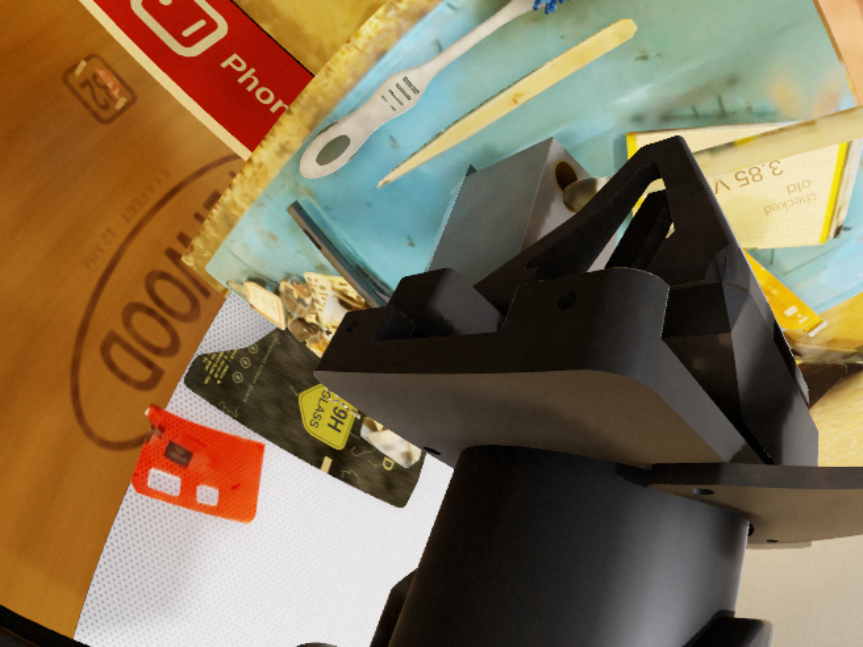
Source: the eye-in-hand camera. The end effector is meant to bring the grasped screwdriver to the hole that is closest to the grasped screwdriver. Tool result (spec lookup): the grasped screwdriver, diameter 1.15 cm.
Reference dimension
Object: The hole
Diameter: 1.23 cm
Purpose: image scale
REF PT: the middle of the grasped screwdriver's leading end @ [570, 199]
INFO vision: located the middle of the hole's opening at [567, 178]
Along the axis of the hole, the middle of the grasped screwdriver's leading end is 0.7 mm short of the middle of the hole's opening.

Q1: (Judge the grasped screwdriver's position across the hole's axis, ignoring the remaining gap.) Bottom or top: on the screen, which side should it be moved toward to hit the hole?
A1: top
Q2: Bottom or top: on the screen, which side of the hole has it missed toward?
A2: bottom
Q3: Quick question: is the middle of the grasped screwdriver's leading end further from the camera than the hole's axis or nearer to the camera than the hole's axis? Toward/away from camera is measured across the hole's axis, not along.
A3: Nearer
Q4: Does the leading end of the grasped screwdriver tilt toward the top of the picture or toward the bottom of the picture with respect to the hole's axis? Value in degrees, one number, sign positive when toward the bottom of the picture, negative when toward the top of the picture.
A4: -3.9
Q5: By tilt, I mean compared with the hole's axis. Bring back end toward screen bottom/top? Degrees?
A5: Toward screen top, 3.9°
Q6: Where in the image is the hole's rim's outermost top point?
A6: [560, 161]
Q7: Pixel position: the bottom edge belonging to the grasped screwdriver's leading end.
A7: [575, 213]
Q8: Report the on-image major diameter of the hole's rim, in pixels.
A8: 36 px
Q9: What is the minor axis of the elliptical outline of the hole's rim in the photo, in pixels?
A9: 20 px
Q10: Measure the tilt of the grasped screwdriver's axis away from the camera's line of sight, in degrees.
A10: 55.6°
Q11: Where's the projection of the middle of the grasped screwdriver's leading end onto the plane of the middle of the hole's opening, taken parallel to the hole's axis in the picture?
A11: [569, 200]
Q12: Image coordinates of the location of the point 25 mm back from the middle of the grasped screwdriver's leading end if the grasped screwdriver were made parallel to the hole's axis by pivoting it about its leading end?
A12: [633, 177]
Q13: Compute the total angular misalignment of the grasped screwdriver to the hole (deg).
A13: 4.0°
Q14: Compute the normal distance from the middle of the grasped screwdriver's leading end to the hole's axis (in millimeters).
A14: 7.9 mm
